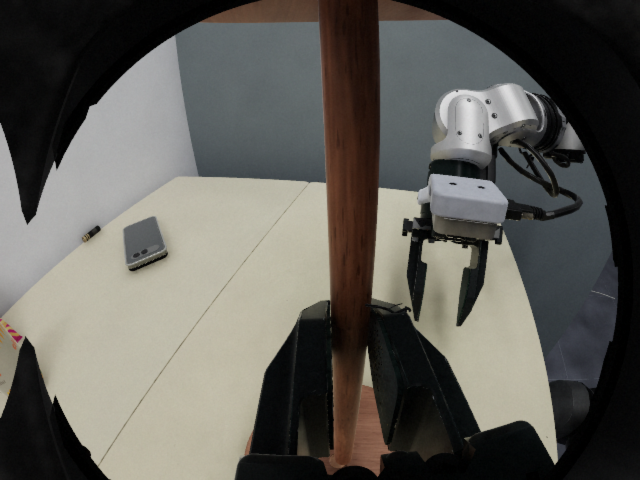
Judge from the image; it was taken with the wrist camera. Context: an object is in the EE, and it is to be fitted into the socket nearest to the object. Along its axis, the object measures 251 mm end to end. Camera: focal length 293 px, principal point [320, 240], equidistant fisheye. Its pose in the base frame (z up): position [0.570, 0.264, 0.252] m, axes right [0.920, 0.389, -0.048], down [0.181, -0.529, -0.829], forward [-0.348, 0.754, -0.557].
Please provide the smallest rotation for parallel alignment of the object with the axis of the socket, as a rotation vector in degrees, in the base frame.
[3, 1, 0]

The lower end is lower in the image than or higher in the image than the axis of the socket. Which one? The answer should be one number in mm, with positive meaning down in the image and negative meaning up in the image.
+1.9

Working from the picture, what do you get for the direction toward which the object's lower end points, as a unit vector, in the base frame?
[0.02, -0.04, -1.00]

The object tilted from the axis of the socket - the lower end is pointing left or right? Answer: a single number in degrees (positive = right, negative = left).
-0.1

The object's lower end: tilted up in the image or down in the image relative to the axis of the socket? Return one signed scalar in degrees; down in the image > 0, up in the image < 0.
+2.7

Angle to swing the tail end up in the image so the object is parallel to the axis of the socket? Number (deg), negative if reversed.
-2.7

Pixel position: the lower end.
[343, 457]

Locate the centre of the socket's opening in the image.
[338, 460]

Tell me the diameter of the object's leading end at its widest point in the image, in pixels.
17 px

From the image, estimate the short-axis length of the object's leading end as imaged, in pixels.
15 px

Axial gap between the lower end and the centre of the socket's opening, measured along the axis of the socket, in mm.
Unclear when looking along the axis: roughly 2 to 27 mm. A look from the side would help.

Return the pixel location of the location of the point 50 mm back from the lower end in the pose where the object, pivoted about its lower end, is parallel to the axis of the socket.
[344, 438]

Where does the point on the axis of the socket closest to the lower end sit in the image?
[338, 455]

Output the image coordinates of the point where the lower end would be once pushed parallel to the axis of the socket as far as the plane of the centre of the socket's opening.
[342, 462]
